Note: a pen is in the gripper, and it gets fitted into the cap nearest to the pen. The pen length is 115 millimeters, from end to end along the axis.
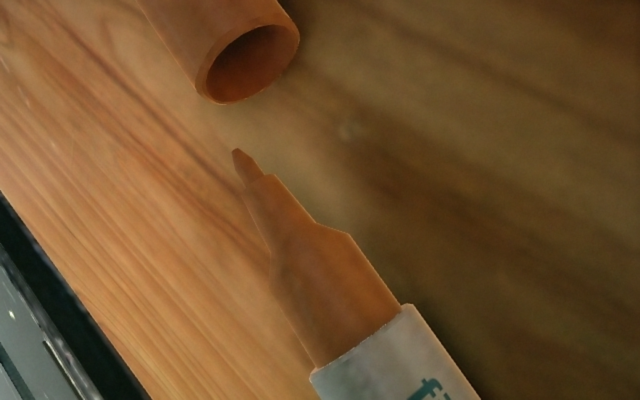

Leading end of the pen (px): [235, 150]
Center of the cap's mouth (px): [251, 65]
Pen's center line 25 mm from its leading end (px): [365, 346]
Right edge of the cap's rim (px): [294, 36]
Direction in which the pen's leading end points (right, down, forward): [-0.56, -0.80, 0.23]
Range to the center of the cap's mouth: 4.8 cm
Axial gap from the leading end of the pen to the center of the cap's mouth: 5.0 mm
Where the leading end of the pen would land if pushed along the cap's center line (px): [212, 116]
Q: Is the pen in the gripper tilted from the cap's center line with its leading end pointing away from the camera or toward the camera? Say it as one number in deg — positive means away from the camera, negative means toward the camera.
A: 1
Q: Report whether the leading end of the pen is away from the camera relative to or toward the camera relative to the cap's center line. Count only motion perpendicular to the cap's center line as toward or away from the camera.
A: Away
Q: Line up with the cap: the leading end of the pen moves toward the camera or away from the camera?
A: Toward
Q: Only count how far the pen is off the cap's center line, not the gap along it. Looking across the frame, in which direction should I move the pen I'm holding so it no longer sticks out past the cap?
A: To the right.
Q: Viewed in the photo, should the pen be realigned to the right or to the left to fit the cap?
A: Right
